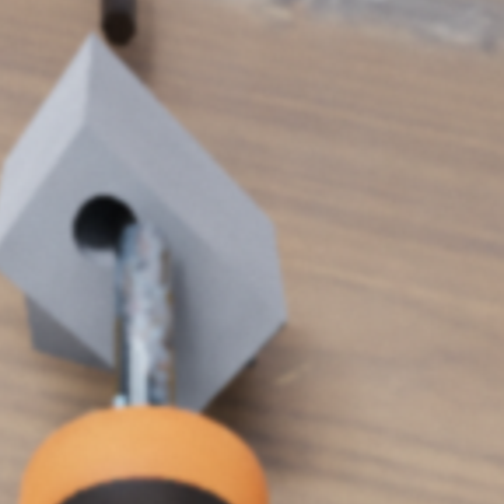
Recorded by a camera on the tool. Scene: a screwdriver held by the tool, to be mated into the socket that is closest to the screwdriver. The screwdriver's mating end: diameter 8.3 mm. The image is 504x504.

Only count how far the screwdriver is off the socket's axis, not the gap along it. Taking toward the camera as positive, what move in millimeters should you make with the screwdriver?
1.3 mm
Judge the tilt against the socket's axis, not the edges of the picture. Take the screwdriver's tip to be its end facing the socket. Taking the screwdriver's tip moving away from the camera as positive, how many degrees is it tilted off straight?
-12°
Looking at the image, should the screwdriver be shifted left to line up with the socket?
Yes
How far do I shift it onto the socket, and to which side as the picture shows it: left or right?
5.6 mm to the left
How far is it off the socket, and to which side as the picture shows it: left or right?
5.6 mm to the right
